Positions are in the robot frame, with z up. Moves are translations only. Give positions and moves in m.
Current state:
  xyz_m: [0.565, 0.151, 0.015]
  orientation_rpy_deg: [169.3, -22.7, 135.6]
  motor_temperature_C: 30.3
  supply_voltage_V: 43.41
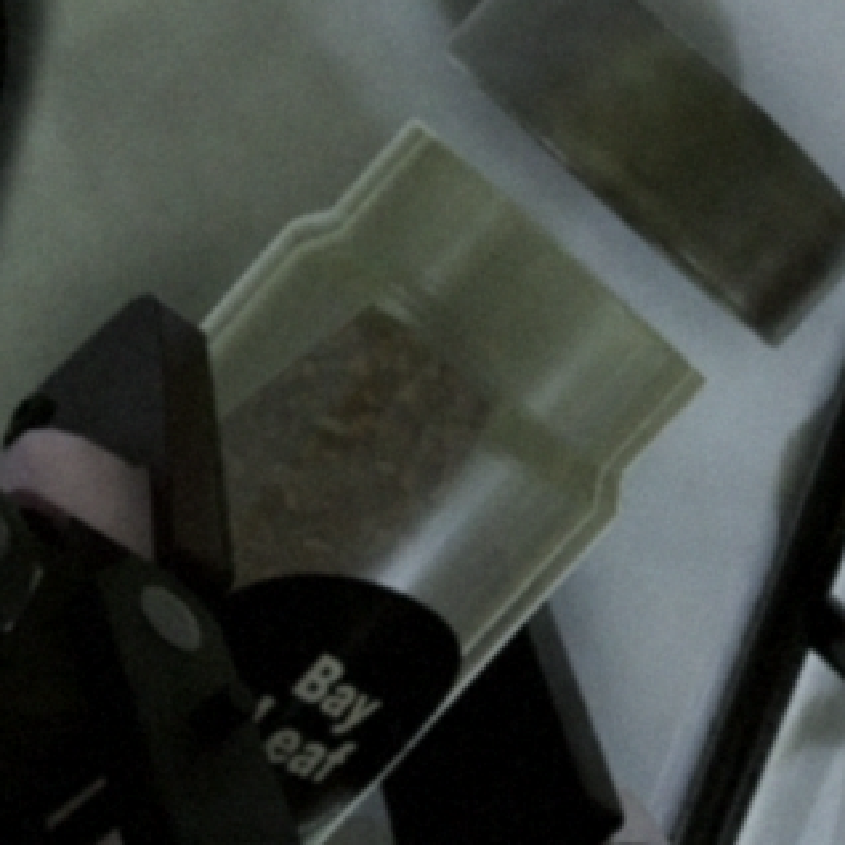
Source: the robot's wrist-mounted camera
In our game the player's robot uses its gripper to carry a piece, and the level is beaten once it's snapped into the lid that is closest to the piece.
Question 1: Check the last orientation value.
[169.3, -22.7, 135.6]
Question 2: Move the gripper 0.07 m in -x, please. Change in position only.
[-0.070, 0.000, 0.000]
